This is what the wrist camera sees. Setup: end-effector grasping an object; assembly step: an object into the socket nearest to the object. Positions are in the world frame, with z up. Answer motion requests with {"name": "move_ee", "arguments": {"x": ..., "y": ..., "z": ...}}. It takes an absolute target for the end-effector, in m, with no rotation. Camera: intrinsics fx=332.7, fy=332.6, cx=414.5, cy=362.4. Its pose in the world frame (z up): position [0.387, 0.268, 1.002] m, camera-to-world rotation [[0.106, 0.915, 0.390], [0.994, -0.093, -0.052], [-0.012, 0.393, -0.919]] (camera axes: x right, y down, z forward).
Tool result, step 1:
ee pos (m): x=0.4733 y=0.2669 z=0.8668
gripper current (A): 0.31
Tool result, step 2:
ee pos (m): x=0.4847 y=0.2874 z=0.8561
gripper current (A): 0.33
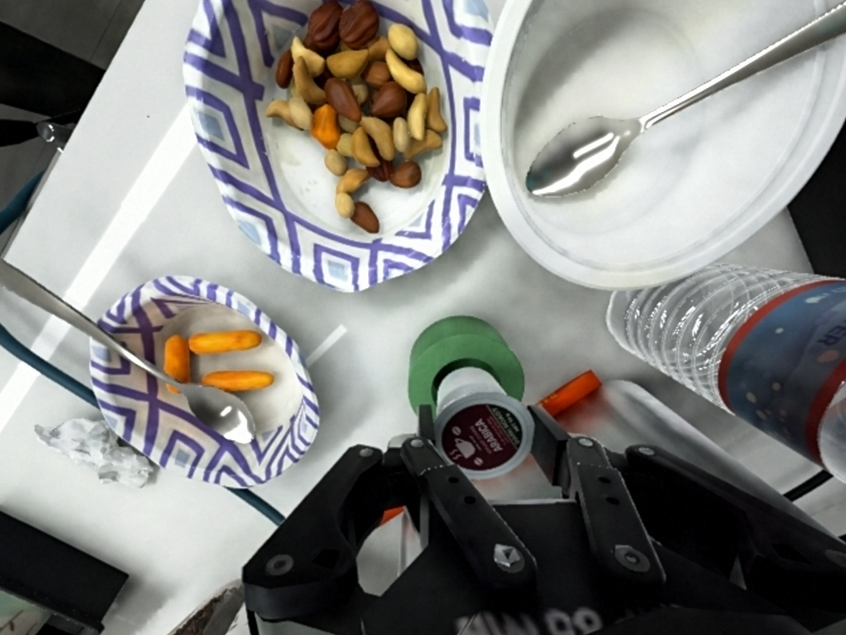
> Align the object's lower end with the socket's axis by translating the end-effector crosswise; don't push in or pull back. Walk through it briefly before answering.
Now at x=0.4847 y=0.2874 z=0.8561
Move by x=0.0022 y=0.0000 z=0.0000
x: 0.4847 + 0.0022 = 0.4869
y: 0.2874 + 0.0000 = 0.2874
z: 0.8561 + 0.0000 = 0.8561
So: {"name": "move_ee", "arguments": {"x": 0.4869, "y": 0.2874, "z": 0.8561}}
